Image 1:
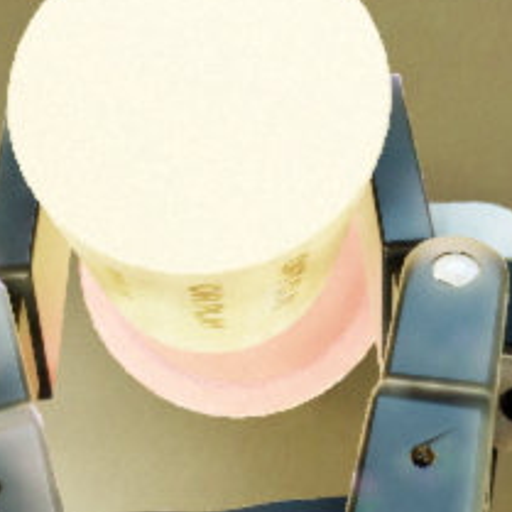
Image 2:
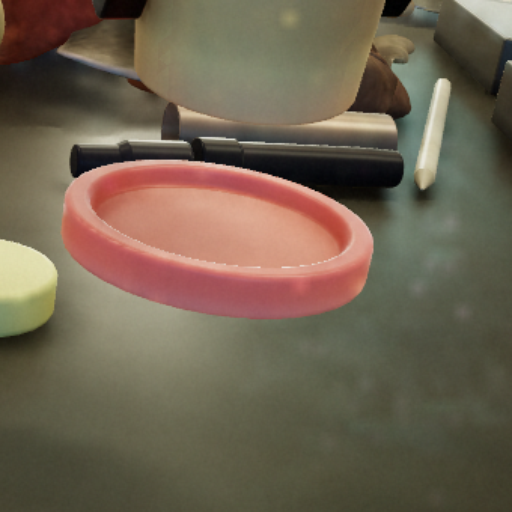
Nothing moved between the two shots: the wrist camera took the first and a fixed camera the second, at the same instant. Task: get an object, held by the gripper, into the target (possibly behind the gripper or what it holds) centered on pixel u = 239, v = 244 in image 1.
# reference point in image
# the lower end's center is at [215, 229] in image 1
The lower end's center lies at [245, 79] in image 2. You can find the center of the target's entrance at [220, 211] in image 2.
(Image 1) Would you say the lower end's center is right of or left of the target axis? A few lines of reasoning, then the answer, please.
Lower end at [215, 229], target at [239, 244]
Gap along the axis ≈ 23.0 mm
Pushed straight in, it lands at [230, 258]
Its miss has a component of 8.0 px left
Scale that way ≈ 5.94 px/mm
Offset = 8.0 / 5.94 = 1.3 mm
So: left

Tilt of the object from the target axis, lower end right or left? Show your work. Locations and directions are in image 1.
Lower end at [215, 229]
50 mm back along its center line: [201, 94]
If it were straight, that would be at [170, 143]
The difference has a component of 28.5 px right
At about 8.26 px/mm, that's 28.5 / 8.26 = 3.5 mm
Its top leans asin(3.5 / 50) = 4° that way, so its lower end points left
So: left

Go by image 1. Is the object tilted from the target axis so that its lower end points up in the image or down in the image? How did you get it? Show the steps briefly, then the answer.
Lower end at [215, 229]
50 mm back along its center line: [201, 94]
If it were straight, that would be at [170, 143]
The difference has a component of 49.9 px up in the image
At about 8.03 px/mm, that's 49.9 / 8.03 = 6.2 mm
Its top leans asin(6.2 / 50) = 7° that way, so its lower end points down in the image
So: down

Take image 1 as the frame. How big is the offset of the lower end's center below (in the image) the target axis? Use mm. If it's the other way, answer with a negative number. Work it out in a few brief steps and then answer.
Lower end at [215, 229], target at [239, 244]
Gap along the axis ≈ 23.0 mm
Pushed straight in, it lands at [230, 258]
Its miss has a component of 13.8 px down in the image
Scale that way ≈ 5.99 px/mm
Offset = 13.8 / 5.99 = 2.3 mm
So: 2.3

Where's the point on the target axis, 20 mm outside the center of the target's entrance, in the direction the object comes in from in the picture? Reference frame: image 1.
[227, 218]

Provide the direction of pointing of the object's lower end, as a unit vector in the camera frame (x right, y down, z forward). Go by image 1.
[-0.04, 0.51, 0.86]

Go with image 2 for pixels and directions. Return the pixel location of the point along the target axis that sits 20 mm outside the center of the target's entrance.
[239, 100]

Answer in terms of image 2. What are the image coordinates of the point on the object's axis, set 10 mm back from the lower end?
[254, 21]

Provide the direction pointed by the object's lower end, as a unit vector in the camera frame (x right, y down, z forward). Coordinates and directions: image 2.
[-0.13, 0.83, 0.54]

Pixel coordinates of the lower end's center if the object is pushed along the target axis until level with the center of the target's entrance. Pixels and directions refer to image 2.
[223, 206]

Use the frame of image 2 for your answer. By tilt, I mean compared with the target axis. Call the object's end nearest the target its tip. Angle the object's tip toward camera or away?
toward

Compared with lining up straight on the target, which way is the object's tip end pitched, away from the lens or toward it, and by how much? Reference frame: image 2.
Away from the lens, 8°
